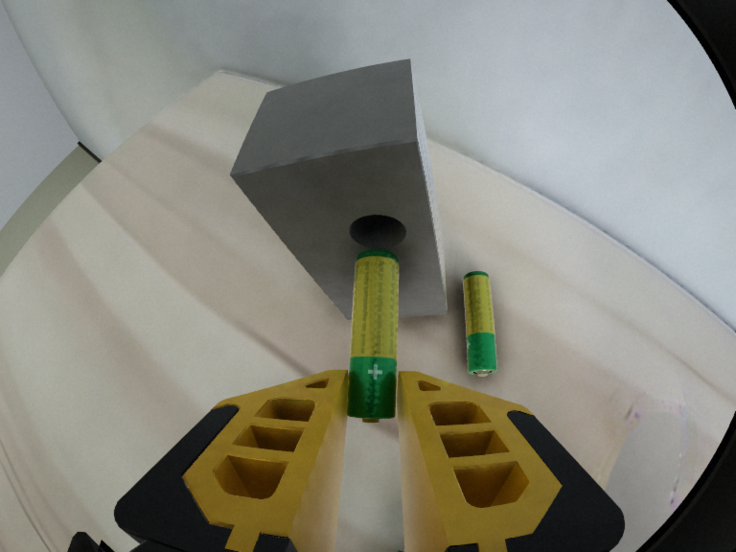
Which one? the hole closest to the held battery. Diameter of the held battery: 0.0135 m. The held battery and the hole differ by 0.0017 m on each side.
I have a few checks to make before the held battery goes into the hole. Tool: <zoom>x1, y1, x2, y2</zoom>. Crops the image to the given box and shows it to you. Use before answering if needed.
<zoom>240, 180, 520, 460</zoom>
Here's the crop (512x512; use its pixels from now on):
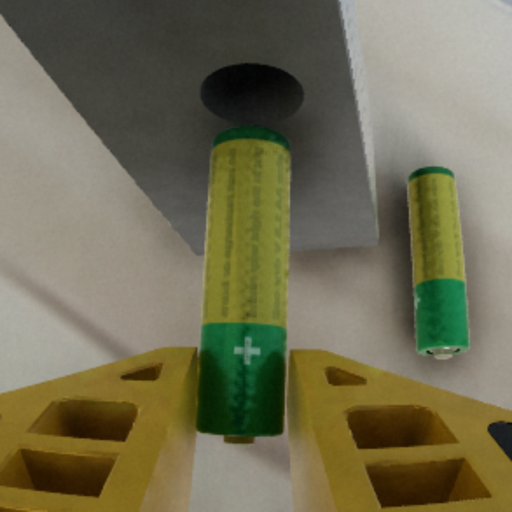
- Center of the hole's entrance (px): (251, 95)
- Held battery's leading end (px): (251, 138)
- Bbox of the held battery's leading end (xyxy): [211, 121, 290, 154]
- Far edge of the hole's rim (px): (250, 124)
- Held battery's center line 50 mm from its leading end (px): (239, 441)
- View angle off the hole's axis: 54°
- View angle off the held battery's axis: 66°
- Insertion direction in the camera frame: [0.05, -0.88, 0.47]
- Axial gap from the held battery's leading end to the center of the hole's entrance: 2.3 mm
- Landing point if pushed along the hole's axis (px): (251, 127)
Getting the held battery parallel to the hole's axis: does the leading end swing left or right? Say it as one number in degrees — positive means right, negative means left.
0
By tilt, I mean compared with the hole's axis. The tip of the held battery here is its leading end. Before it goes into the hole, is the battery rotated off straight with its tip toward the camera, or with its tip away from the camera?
It's rotated with its tip toward the camera.
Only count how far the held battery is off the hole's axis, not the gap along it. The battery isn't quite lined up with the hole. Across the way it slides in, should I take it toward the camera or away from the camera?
toward
